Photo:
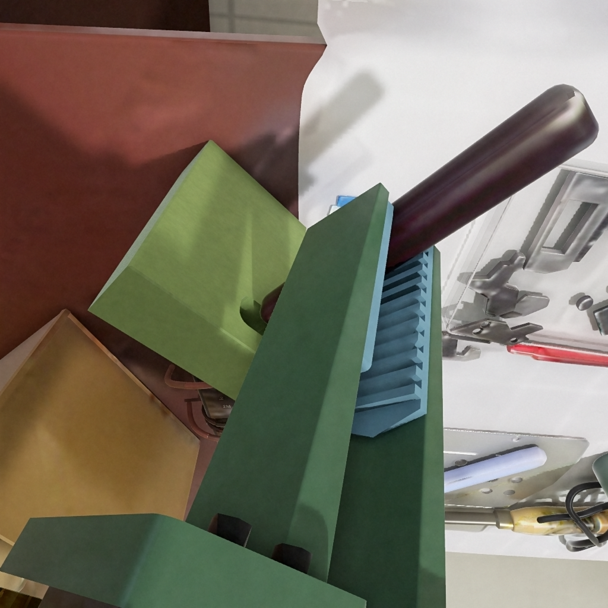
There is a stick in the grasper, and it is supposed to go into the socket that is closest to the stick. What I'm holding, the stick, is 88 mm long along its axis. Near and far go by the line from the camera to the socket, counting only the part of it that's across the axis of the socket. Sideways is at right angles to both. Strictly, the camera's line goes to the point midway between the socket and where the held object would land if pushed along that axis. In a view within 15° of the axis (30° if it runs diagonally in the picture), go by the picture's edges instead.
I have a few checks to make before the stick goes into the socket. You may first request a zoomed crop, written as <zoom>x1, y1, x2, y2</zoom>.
<zoom>190, 260, 310, 380</zoom>
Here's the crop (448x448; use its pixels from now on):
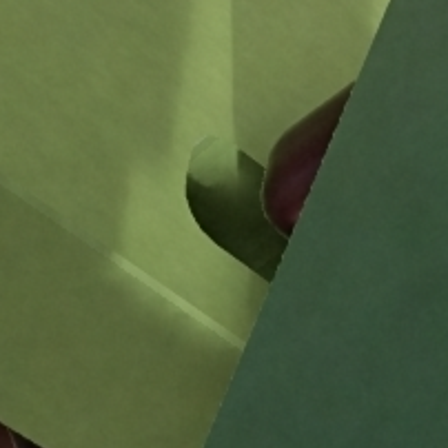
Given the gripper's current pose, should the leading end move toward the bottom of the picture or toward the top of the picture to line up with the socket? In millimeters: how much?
2.7 mm up
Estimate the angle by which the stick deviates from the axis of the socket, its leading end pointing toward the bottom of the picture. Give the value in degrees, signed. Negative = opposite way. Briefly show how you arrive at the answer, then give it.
Leading end at (305,225)
10 mm back along its center line: (397,162)
If it were straight, that would be at (394,157)
The difference has a component of 5.5 px toward the bottom of the picture
At about 13.29 px/mm, that's 5.5 / 13.29 = 0.4 mm
Its tail end leans asin(0.4 / 10) = 2° that way, so its leading end points toward the top of the picture
Answer: -2
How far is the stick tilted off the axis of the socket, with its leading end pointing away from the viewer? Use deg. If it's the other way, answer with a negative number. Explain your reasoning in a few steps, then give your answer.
Leading end at (305,225)
10 mm back along its center line: (397,162)
If it were straight, that would be at (394,157)
The difference has a component of 1.5 px toward the viewer
At about 6.31 px/mm, that's 1.5 / 6.31 = 0.2 mm
Its tail end leans asin(0.2 / 10) = 1° that way, so its leading end points away from the viewer
Answer: 1
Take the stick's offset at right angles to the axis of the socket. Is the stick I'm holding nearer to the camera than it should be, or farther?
It's farther than it should be.
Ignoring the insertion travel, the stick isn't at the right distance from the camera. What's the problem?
It's too far from the camera.
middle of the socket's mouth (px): (259,217)
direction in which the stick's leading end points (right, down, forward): [-0.73, 0.49, 0.48]
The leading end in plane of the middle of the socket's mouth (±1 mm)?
yes
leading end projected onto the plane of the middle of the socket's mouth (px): (299,229)
